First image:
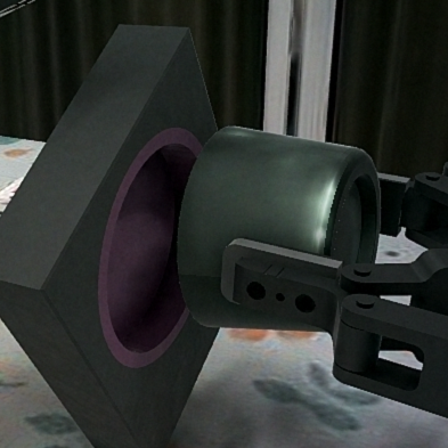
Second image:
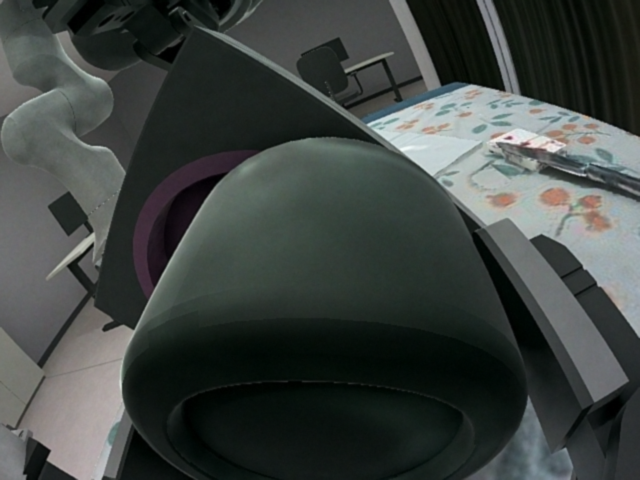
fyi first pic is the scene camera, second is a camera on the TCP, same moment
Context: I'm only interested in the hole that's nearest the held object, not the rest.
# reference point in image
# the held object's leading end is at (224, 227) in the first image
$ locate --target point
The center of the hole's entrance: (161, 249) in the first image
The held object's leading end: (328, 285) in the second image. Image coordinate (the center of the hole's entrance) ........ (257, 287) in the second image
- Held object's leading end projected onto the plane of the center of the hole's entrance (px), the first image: (191, 222)
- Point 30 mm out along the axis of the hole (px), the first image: (237, 265)
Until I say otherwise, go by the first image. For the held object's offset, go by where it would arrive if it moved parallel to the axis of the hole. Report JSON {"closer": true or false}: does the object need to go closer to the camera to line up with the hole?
{"closer": true}
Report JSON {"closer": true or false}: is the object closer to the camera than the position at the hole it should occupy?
{"closer": false}
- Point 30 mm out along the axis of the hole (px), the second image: (241, 359)
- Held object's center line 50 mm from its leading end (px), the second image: (319, 469)
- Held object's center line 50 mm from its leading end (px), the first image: (356, 242)
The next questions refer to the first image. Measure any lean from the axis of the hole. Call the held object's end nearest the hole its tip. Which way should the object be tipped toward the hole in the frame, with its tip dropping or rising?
rising
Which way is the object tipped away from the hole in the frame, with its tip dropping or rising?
dropping
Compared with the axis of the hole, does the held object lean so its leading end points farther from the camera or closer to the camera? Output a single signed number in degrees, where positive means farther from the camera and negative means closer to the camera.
2.7
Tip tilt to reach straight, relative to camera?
2.7° toward the camera.
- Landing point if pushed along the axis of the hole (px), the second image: (327, 257)
